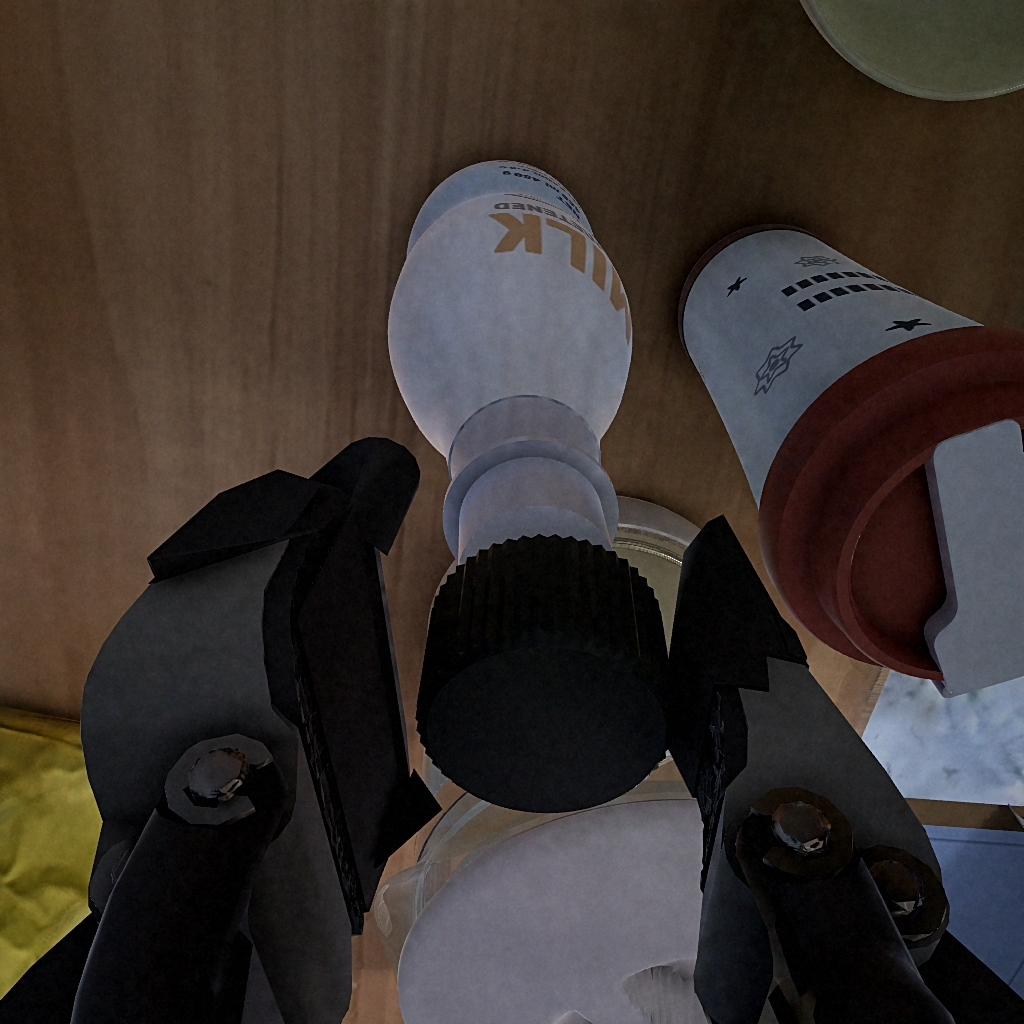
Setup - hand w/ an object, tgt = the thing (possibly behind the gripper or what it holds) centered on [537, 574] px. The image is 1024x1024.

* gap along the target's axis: 25.2 mm
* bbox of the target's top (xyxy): [457, 505, 615, 638]
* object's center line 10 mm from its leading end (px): (545, 679)
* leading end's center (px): (545, 627)
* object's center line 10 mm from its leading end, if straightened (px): (551, 674)
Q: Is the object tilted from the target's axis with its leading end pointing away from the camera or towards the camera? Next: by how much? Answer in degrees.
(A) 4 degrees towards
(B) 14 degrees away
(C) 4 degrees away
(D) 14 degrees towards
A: A
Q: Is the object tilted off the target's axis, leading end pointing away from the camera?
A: no
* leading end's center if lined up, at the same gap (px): (548, 672)
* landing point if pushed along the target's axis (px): (534, 533)
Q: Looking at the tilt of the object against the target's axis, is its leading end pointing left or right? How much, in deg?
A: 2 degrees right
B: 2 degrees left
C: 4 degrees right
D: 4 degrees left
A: C
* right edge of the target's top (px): (616, 565)
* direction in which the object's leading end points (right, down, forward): [0.03, -0.56, 0.83]
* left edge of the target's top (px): (458, 583)
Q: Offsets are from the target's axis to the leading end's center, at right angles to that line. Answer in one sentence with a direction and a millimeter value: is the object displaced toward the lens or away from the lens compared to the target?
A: It is displaced 8.0 mm toward the lens.
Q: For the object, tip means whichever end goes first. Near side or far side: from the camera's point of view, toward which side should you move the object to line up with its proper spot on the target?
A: Far side
